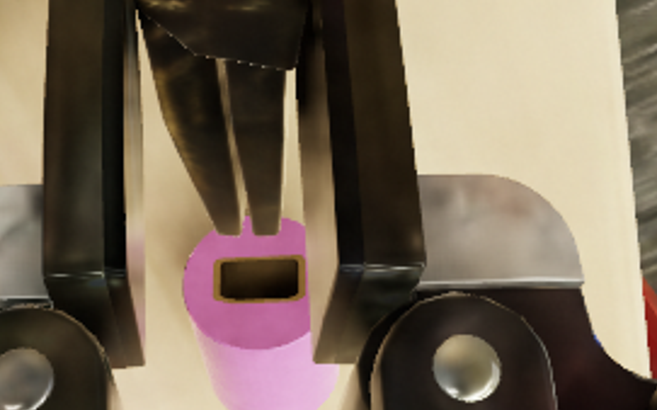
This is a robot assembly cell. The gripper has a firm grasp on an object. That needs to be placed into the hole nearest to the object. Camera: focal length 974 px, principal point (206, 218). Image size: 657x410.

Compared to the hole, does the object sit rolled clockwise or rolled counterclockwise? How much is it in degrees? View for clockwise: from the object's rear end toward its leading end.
7 degrees clockwise
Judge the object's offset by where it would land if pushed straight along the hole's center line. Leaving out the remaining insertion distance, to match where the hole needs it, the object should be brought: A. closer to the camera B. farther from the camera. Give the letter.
B
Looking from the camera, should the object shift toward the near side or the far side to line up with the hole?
Far side
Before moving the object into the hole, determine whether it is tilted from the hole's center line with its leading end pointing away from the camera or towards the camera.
Away
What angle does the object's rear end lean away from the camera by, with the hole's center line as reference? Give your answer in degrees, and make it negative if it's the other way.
-7
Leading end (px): (247, 220)
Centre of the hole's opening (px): (259, 279)
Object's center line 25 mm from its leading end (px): (234, 138)
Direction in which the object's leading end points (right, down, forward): [0.11, 0.42, 0.90]
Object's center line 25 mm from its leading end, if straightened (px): (230, 118)
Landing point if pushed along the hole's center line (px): (263, 315)
